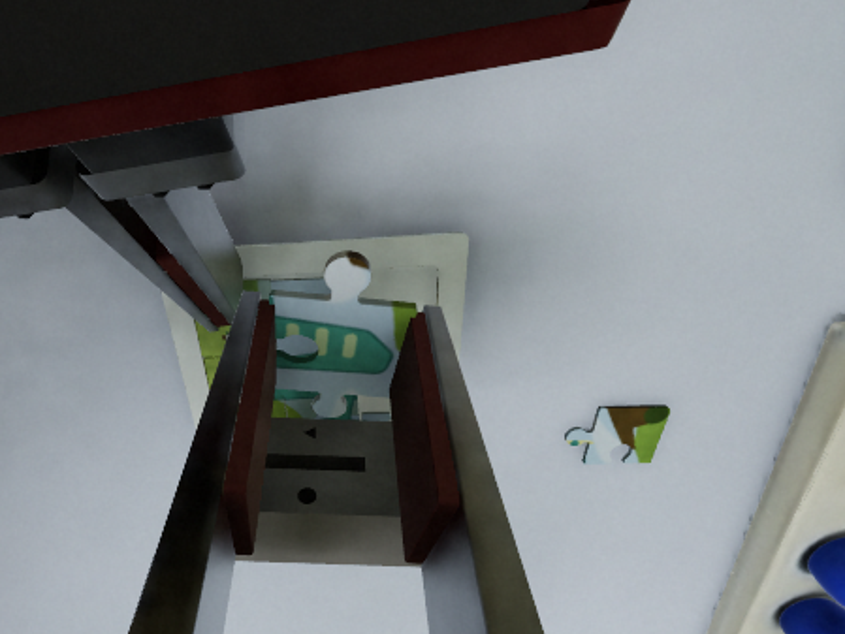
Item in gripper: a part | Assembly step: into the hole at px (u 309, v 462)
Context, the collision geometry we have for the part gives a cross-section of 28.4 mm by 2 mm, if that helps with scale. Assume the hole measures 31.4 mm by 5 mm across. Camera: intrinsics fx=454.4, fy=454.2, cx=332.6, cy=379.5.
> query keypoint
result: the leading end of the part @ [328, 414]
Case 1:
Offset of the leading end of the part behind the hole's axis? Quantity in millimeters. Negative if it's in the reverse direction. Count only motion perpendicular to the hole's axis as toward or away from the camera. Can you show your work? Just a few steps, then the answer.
Leading end at [328, 414], hole at [309, 462]
Gap along the axis ≈ 18.3 mm
Pushed straight in, it lands at [326, 457]
Its miss has a component of 4.9 px away from the viewer
Scale that way ≈ 2.89 px/mm
Offset = 4.9 / 2.89 = 1.7 mm
Final answer: 1.7
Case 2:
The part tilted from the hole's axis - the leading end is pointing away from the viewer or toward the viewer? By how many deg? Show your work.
If it were straight, the part would be seen about 42° from end-on
It's seen about 35° from end-on
Its back end leans 42 - 35 = 7° toward the viewer, so its leading end points away from the viewer
Final answer: 7° away
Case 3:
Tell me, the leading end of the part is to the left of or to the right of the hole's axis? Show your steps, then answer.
Leading end at [328, 414], hole at [309, 462]
Gap along the axis ≈ 18.3 mm
Pushed straight in, it lands at [326, 457]
Its miss has a component of 17.4 px to the right
Scale that way ≈ 3.54 px/mm
Offset = 17.4 / 3.54 = 4.9 mm
Final answer: right
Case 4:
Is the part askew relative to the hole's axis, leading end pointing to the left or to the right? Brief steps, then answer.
Leading end at [328, 414]
30 mm back along its center line: [339, 331]
If it were straight, that would be at [332, 319]
The difference has a component of 7.4 px to the right
At about 4.8 px/mm, that's 7.4 / 4.8 = 1.5 mm
Its back end leans asin(1.5 / 30) = 3° that way, so its leading end points to the left
Final answer: left
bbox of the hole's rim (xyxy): [252, 453, 365, 471]
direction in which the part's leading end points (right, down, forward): [-0.09, 0.63, 0.77]
